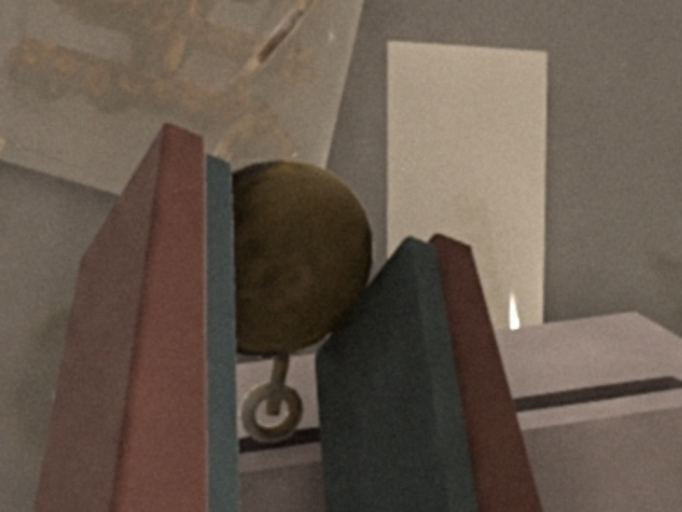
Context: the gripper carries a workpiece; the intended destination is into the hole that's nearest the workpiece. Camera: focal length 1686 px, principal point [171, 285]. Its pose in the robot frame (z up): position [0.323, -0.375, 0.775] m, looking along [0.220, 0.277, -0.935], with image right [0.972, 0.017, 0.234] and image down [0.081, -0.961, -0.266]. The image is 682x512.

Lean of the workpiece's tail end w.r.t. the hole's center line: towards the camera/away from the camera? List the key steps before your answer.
If it were straight, the workpiece would be seen about 66° from end-on
It's seen about 61° from end-on
Its tail end leans 66 - 61 = 5° towards the camera, so its leading end points away from the camera
Final answer: towards
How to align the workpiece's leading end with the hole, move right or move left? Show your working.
Leading end at [270, 440], hole at [276, 440]
Gap along the axis ≈ 0.2 mm
Pushed straight in, it lands at [270, 441]
Its miss has a component of 6.0 px left
Scale that way ≈ 9.38 px/mm
Offset = 6.0 / 9.38 = 0.6 mm
Final answer: right
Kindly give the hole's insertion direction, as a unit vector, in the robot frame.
[0.17, -0.82, -0.54]
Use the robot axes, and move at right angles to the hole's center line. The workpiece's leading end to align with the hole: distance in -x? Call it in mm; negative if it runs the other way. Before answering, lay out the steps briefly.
Move right ≈ 0.6 mm, along [0.96, 0.00, 0.29]
Move away from the camera ≈ 0.4 mm, along [0.24, 0.57, -0.79]
x: 0.6 × 0.96 + 0.4 × 0.24 = 0.7 mm
Final answer: -0.7
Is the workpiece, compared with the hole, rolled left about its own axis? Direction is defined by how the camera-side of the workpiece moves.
yes
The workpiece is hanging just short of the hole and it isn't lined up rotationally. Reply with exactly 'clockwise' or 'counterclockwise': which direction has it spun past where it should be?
clockwise
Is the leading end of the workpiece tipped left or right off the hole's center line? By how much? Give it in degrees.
1° left
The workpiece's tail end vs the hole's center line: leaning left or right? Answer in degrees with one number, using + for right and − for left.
1
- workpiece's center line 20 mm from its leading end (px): [273, 268]
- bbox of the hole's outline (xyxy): [172, 420, 379, 461]
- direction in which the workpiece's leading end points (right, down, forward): [0.01, 0.92, 0.40]
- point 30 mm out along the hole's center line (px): [276, 168]
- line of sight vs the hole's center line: 66°
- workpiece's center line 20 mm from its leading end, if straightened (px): [270, 261]
